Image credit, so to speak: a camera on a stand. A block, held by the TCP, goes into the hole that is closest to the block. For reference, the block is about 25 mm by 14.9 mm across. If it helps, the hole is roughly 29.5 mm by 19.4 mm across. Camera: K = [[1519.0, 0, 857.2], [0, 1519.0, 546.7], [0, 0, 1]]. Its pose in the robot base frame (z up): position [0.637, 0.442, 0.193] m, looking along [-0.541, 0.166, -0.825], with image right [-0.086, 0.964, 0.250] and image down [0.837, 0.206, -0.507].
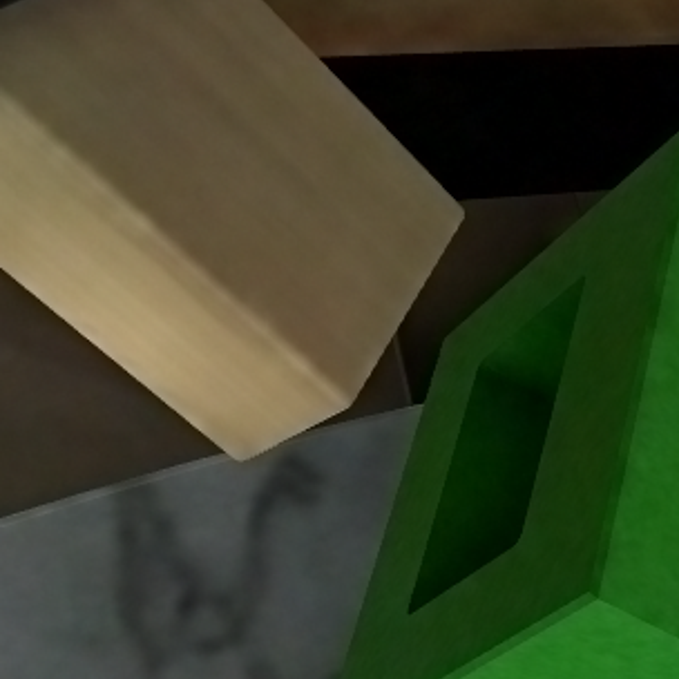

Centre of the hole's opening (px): (497, 442)
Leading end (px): (358, 335)
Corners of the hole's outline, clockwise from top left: (479, 362), (587, 271), (519, 542), (405, 618)
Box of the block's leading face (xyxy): [238, 210, 471, 467]
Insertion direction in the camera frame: [0.74, 0.42, 0.53]
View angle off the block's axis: 76 deg
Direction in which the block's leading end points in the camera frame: [0.57, 0.62, 0.54]
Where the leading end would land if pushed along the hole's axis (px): (521, 423)
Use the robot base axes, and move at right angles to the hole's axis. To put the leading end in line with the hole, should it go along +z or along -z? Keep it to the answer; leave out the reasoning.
-z
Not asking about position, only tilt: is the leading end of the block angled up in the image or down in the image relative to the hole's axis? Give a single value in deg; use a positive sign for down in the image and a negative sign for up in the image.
15
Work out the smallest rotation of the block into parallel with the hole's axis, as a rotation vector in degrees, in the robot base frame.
[11, 5, 9]
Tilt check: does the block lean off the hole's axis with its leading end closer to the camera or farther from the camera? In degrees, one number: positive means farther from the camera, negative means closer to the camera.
2
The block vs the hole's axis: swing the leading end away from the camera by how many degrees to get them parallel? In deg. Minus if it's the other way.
-2
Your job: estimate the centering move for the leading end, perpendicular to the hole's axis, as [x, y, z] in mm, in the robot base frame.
[0.1, -1.9, -3.6]
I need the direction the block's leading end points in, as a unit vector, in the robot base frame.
[0.18, 0.77, -0.62]
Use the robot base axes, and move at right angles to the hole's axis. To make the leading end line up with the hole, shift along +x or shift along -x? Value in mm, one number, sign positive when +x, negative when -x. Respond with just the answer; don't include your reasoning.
0.1
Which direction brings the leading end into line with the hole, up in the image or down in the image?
Down
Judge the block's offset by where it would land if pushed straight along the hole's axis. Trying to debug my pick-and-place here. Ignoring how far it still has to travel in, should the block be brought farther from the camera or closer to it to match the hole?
Farther
